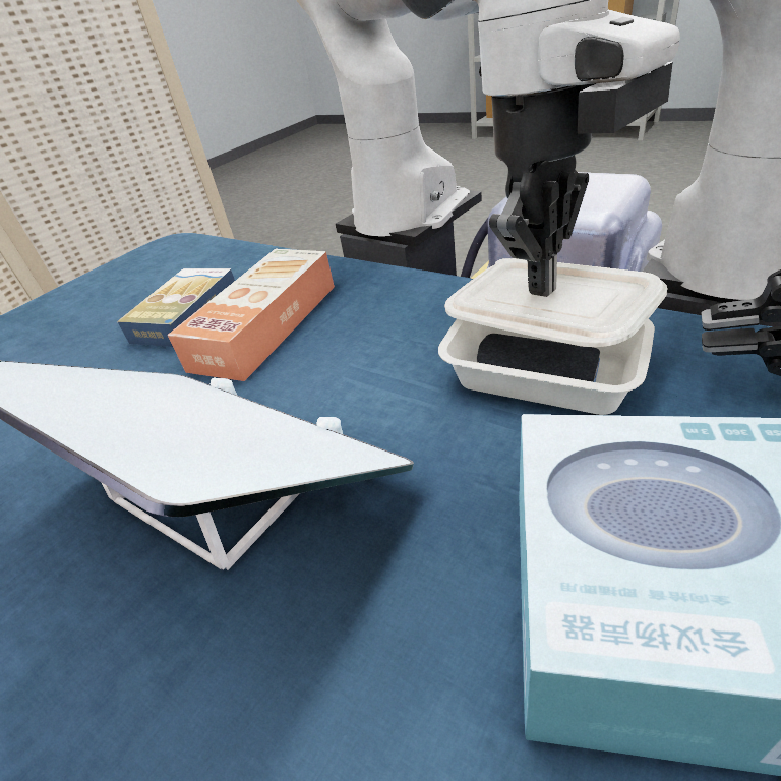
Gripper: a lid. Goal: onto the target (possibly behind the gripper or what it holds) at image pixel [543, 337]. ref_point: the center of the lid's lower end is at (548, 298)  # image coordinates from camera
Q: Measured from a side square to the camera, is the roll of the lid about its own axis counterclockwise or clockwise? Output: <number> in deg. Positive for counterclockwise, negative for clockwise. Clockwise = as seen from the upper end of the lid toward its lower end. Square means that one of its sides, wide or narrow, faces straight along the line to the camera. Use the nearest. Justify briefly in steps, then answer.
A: Across its lower end, its midline runs from (468, 285) to (651, 315)
Square to the camera, that would run from (452, 307) to (657, 289)
So it's rolled about 30° clockwise
So: -30
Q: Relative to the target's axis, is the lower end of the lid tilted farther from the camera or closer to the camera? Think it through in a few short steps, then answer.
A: If it were straight, the lid would be seen about 60° from end-on
It's seen about 63° from end-on
Its upper end leans 63 - 60 = 3° farther from the camera, so its lower end points closer to the camera
So: Closer
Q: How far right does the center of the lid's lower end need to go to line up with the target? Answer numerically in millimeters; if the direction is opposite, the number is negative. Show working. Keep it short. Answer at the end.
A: Lower end at (548, 298), target at (543, 337)
Gap along the axis ≈ 25.1 mm
Pushed straight on, it lands at (547, 321)
Its miss has a component of 2.6 px right
Scale that way ≈ 1.08 px/mm
Offset = 2.6 / 1.08 = 2.4 mm
So: -2.4
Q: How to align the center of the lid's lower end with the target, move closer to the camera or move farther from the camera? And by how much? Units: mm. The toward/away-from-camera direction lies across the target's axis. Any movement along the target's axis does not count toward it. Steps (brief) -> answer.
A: Lower end at (548, 298), target at (543, 337)
Gap along the axis ≈ 25.1 mm
Pushed straight on, it lands at (547, 321)
Its miss has a component of 16.3 px farther from the camera
Scale that way ≈ 0.57 px/mm
Offset = 16.3 / 0.57 = 28.6 mm
So: Closer, 28.6 mm
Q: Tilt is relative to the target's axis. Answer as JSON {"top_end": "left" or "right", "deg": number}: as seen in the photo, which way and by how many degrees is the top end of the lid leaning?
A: {"top_end": "left", "deg": 5}
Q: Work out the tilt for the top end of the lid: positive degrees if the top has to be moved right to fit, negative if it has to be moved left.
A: +5°
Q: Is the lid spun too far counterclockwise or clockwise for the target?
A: Clockwise
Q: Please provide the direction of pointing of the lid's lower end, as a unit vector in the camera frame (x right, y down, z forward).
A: [0.21, 0.80, 0.57]
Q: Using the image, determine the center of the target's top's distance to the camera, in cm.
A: 50.5 cm
